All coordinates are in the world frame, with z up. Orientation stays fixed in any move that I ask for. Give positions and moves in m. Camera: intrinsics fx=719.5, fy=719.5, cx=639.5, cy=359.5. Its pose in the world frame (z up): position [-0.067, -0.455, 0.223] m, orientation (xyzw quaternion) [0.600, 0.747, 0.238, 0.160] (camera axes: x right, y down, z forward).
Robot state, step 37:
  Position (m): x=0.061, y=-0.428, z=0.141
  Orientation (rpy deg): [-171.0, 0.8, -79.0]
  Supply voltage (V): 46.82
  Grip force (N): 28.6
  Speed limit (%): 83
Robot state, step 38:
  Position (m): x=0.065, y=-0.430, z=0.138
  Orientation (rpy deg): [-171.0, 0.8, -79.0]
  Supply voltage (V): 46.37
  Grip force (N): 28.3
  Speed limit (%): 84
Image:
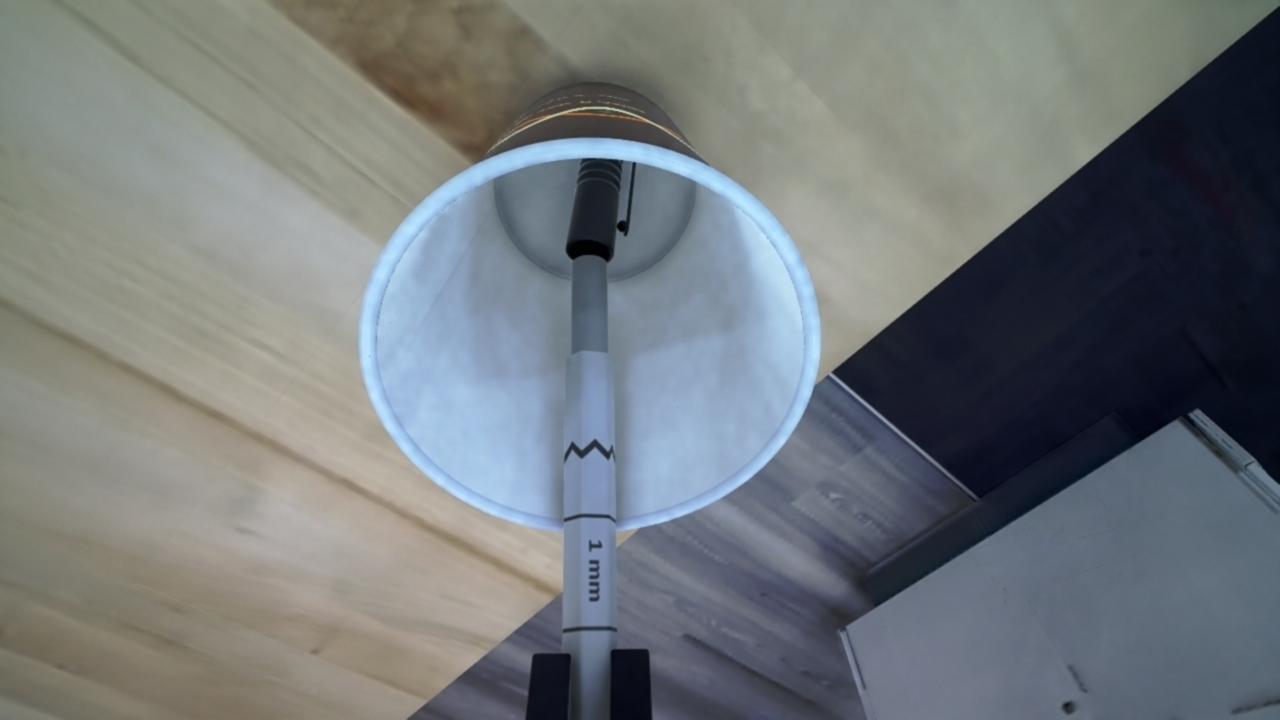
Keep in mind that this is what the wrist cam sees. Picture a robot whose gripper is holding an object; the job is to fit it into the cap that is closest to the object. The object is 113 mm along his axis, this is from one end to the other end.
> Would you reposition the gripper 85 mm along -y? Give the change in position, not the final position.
x=0.000, y=-0.085, z=0.000

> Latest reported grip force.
28.3 N

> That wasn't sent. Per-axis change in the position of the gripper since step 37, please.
x=0.004, y=-0.002, z=-0.003
